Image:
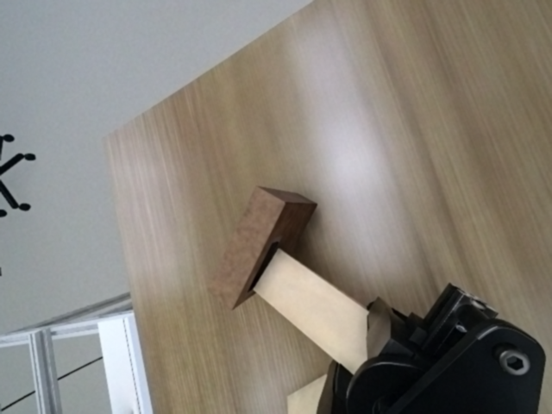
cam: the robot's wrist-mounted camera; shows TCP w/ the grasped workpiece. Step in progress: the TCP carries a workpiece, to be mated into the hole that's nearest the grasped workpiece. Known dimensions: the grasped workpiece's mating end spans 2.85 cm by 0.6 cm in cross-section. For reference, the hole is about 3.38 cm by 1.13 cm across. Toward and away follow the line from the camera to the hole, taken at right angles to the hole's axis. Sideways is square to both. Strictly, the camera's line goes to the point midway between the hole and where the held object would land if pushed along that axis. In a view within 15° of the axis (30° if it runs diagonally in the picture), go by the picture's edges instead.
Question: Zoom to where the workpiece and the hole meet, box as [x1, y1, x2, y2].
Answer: [210, 180, 380, 350]
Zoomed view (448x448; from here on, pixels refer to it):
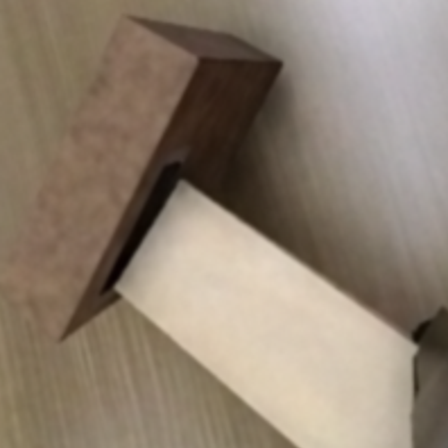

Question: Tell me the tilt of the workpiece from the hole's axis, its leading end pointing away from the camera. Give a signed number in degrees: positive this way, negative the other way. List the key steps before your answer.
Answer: If it were straight, the workpiece would be seen about 76° from end-on
It's seen about 73° from end-on
Its rear end leans 76 - 73 = 3° closer to the camera, so its leading end points farther from the camera
Answer: 3

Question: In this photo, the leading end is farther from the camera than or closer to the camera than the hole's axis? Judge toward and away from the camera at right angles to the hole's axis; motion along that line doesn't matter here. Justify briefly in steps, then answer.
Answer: Leading end at [148, 231], hole at [141, 227]
Gap along the axis ≈ 0.6 mm
Pushed straight in, it lands at [146, 230]
Its miss has a component of 5.4 px farther from the camera
Scale that way ≈ 1.13 px/mm
Offset = 5.4 / 1.13 = 4.8 mm
Answer: Farther

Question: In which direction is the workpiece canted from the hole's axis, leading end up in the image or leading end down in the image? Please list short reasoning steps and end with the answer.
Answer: Leading end at [148, 231]
50 mm back along its center line: [341, 378]
If it were straight, that would be at [345, 370]
The difference has a component of 8.1 px down in the image
At about 5.19 px/mm, that's 8.1 / 5.19 = 1.6 mm
Its rear end leans asin(1.6 / 50) = 2° that way, so its leading end points up in the image
Answer: Up

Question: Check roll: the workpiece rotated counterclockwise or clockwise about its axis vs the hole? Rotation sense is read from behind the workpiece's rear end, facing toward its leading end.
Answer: Clockwise

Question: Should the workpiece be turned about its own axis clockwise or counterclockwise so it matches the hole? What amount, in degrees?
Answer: Counterclockwise, 16 degrees

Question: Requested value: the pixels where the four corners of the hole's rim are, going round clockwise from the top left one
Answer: [163, 166], [183, 158], [121, 281], [97, 297]

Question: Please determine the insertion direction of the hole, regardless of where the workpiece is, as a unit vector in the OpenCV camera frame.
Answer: [-0.81, -0.47, 0.34]

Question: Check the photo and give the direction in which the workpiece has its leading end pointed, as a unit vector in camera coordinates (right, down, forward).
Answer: [-0.79, -0.48, 0.39]

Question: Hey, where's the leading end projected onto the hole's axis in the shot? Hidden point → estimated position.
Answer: [143, 228]
